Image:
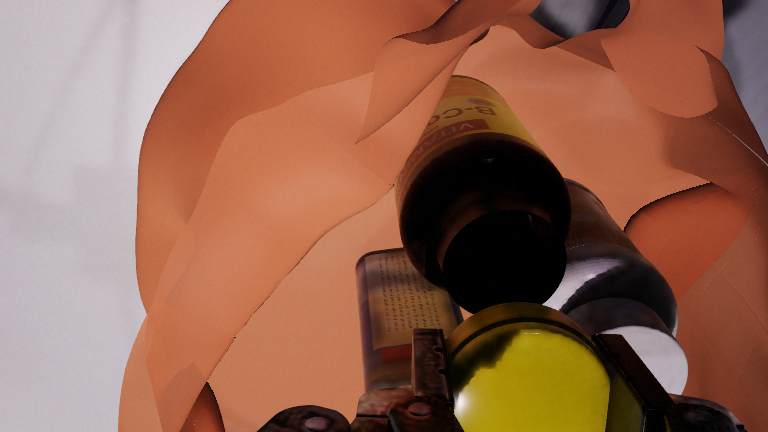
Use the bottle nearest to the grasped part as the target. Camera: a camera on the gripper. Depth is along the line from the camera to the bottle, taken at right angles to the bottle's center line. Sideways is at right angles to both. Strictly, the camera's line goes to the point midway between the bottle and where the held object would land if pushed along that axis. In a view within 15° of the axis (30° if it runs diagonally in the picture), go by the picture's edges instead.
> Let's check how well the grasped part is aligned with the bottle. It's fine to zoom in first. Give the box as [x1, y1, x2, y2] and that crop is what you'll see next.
[310, 62, 680, 432]
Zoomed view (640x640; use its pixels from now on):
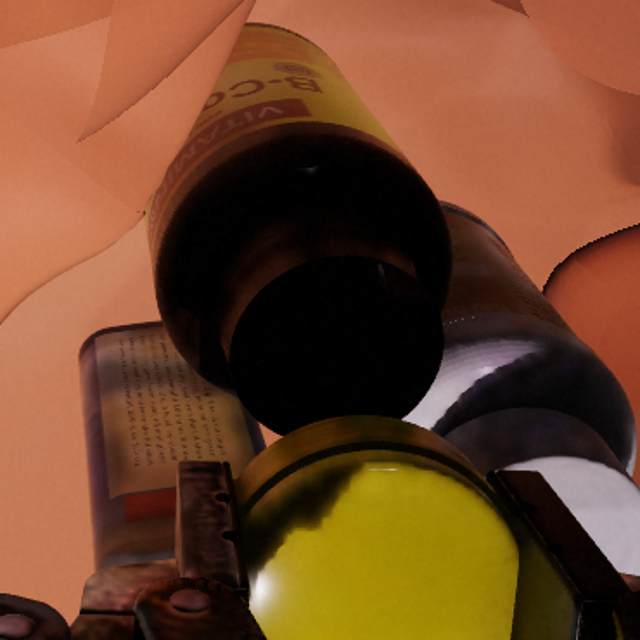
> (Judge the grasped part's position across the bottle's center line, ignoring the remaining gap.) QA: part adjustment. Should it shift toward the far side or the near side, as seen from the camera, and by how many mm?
Near side, 20 mm
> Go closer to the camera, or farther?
Closer.
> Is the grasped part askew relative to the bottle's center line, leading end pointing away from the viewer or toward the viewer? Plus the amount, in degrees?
Away, 11°
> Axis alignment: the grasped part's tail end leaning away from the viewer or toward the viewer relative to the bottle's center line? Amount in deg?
Toward, 11°
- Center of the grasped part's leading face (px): (357, 548)
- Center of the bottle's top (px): (336, 353)
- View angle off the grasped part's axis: 29°
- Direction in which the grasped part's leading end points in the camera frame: [0.02, -0.25, 0.97]
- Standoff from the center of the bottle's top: 18 mm
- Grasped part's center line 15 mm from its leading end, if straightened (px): (382, 622)
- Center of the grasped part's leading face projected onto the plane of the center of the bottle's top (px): (331, 475)
